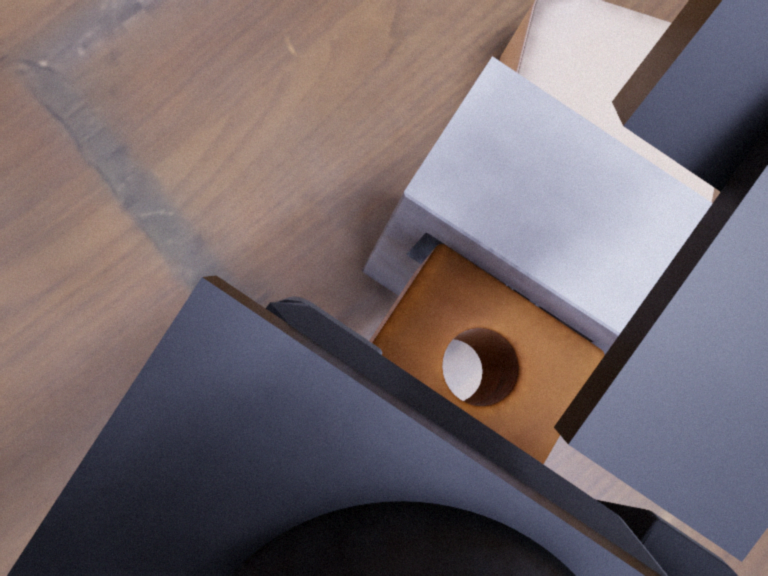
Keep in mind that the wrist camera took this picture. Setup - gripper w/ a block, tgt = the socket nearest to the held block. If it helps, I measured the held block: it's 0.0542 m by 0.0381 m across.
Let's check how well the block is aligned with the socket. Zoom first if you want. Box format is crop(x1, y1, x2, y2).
crop(340, 100, 710, 470)
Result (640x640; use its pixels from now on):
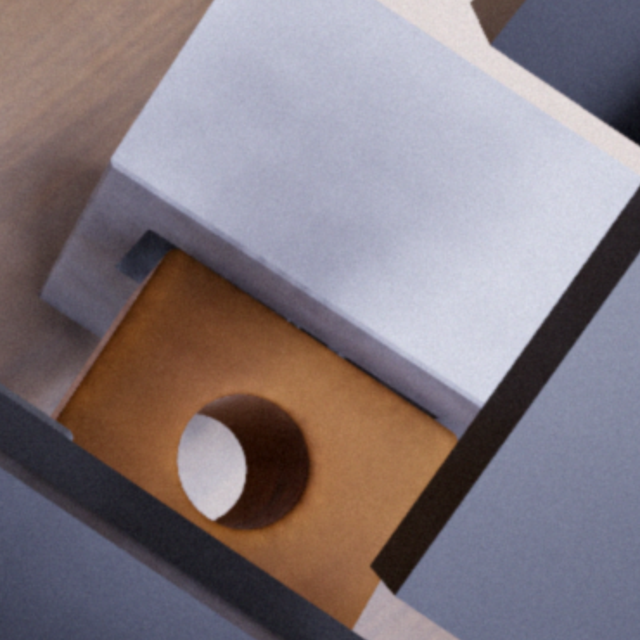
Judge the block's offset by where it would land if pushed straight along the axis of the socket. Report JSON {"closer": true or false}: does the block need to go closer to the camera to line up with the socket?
{"closer": false}
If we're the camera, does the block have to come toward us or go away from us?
away from us
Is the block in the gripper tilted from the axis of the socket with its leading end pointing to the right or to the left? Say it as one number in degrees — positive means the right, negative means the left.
1
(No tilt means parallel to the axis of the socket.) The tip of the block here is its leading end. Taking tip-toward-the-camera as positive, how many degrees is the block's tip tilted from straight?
-3 degrees
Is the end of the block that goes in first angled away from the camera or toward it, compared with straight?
away
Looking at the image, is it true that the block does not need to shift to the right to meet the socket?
Yes
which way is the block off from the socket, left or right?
right
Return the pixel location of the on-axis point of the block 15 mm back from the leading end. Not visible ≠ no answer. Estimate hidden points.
(237, 429)
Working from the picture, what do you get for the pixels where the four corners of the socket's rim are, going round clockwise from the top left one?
(149, 228), (440, 418), (352, 422), (114, 267)
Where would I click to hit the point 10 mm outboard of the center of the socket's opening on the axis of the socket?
(232, 383)
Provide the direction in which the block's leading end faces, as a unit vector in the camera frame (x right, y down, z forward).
[0.55, -0.81, 0.19]
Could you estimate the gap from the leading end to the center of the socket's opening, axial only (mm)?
1.7
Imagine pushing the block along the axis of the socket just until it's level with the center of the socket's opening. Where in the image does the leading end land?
(288, 347)
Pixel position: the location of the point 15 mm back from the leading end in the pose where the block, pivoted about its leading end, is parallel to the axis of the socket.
(238, 430)
